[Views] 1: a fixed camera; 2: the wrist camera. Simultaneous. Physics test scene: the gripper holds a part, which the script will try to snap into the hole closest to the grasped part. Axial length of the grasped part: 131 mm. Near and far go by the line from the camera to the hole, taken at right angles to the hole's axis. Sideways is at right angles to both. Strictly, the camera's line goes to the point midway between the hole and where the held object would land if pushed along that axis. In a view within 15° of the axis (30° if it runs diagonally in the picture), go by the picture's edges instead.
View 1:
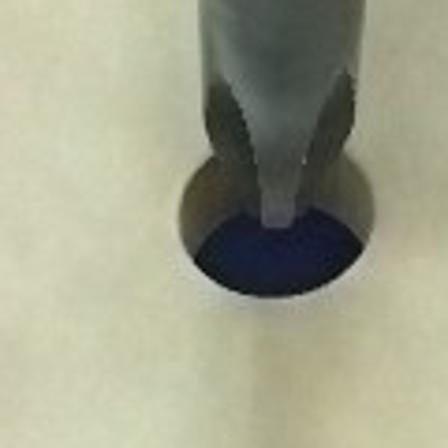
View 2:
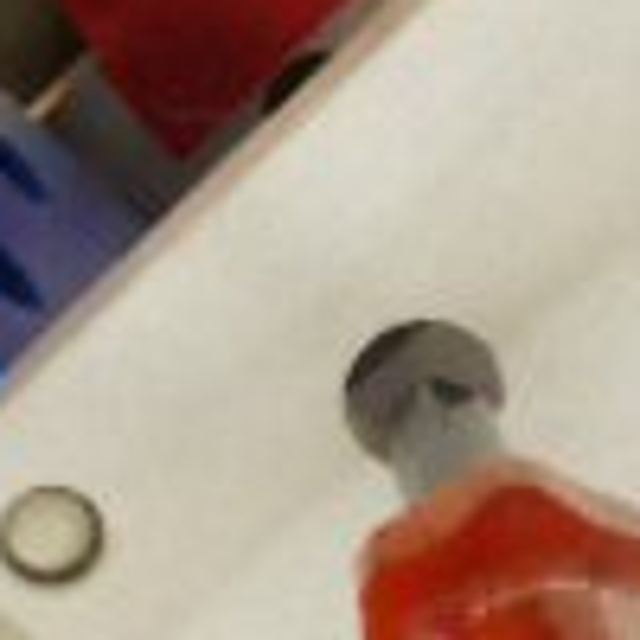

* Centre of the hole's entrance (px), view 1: [275, 212]
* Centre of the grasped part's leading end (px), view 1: [276, 207]
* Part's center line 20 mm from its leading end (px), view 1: [280, 27]
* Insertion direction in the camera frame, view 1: [0.12, 0.38, 0.92]
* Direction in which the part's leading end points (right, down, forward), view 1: [0.08, 0.36, 0.93]
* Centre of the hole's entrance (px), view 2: [423, 396]
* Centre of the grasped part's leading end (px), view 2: [426, 397]
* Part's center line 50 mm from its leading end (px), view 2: [501, 598]
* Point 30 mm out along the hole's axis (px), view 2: [466, 524]
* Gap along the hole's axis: 1.1 mm
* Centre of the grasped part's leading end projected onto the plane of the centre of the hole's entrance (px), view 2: [424, 393]
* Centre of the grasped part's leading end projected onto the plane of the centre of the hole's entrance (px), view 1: [276, 215]

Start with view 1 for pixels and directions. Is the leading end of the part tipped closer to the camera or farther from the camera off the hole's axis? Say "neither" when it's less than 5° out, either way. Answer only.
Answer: neither

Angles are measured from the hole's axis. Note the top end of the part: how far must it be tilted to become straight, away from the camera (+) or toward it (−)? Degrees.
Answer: 2°

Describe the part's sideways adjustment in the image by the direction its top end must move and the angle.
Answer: Left, 2°

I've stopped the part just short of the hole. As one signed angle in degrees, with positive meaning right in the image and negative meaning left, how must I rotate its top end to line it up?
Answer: -2°

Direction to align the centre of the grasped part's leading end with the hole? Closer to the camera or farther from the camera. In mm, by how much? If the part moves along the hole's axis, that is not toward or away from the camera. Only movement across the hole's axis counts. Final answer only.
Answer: Farther, 0.3 mm

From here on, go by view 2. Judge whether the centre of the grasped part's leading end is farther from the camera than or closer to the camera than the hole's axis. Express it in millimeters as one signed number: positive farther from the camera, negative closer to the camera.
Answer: -0.2
